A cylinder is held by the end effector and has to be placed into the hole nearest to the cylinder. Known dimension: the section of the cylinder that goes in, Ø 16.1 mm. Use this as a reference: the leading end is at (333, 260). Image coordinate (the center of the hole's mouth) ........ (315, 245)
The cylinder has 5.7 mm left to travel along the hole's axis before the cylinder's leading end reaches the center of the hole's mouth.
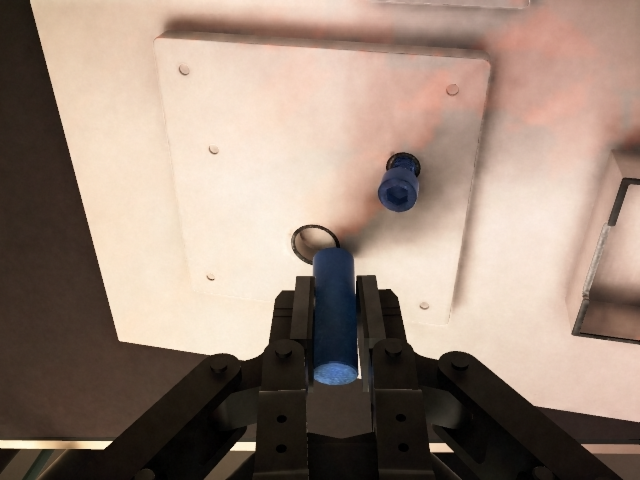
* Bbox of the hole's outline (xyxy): [294, 227, 336, 262]
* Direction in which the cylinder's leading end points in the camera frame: [0.01, -0.74, 0.67]
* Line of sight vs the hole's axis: 37.3°
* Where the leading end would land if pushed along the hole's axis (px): (336, 251)

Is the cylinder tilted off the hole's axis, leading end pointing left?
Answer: Yes

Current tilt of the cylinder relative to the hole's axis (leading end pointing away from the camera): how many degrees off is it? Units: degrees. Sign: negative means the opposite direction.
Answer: -10.2

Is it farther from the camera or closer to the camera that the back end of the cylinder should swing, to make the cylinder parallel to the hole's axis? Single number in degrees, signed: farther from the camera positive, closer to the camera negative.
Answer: -10.2
